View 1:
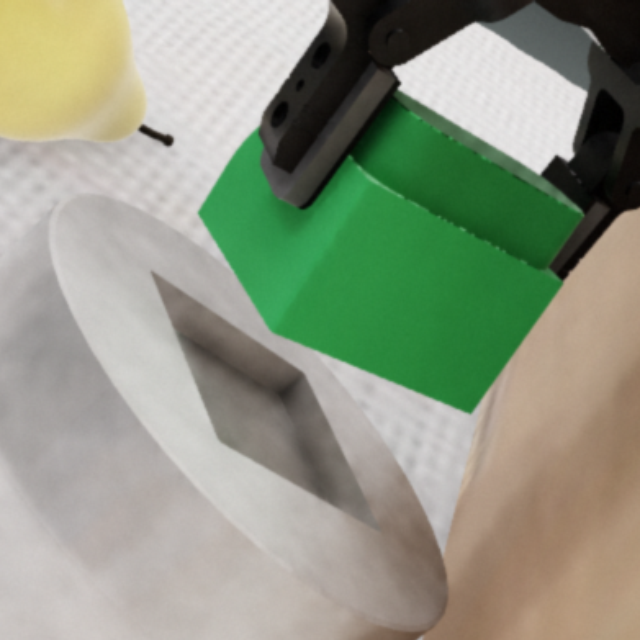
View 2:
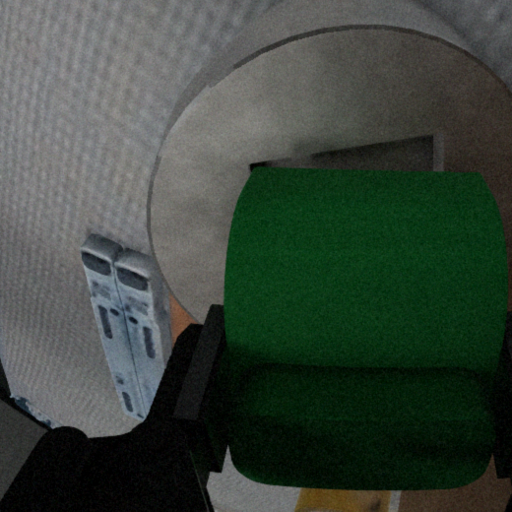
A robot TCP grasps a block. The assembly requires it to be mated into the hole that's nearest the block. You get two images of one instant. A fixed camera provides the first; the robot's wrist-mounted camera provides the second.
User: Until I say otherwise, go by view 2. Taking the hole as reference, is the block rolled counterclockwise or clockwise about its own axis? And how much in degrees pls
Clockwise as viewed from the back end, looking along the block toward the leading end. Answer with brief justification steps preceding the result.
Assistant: Across its leading end, its midline runs from [258, 264] to [469, 269]
Matched to the hole, that would run from [260, 274] to [470, 260]
So it's rolled about 6° clockwise
Final answer: clockwise, 6 degrees

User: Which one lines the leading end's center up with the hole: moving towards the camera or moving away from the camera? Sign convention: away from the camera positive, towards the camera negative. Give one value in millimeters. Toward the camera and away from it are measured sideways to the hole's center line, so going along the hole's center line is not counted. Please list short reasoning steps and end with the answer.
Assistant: View 2: leading end at [364, 269], hole at [355, 230]
View 1: leading end at [332, 312], hole at [267, 402]
Let g be the gap along the axis, d the offset away from view 2's camera, and s the offset to the right in view 2
s ≈ -1.6 mm
In view 2 it looks 11.6 mm out along the axis: 0.6 g + 0.8 d + 0.01 s = 11.6
In view 1 it looks 27.3 mm out along the axis: 0.95 g - 0.17 d + 0.25 s = 27.3
Solving: g = 28.0 mm, d = -6.5 mm
Final answer: 6.5

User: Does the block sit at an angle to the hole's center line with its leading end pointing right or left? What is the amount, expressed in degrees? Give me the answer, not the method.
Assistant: right, 10 degrees

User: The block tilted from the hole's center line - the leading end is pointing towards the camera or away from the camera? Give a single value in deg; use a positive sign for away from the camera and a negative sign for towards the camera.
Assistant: 11
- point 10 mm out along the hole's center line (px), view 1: [295, 377]
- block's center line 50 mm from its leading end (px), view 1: [442, 145]
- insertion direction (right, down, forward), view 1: [-0.75, 0.63, 0.20]
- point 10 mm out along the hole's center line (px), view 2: [362, 247]
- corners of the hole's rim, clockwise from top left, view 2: [247, 164], [443, 132], [440, 279], [278, 312]
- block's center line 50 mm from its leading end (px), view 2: [363, 392]
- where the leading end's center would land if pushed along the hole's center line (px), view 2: [345, 217]
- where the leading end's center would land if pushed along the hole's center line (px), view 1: [252, 382]

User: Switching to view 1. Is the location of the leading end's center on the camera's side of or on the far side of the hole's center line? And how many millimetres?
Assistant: far side, 2.3 mm

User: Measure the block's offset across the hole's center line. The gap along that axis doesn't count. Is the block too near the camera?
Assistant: No
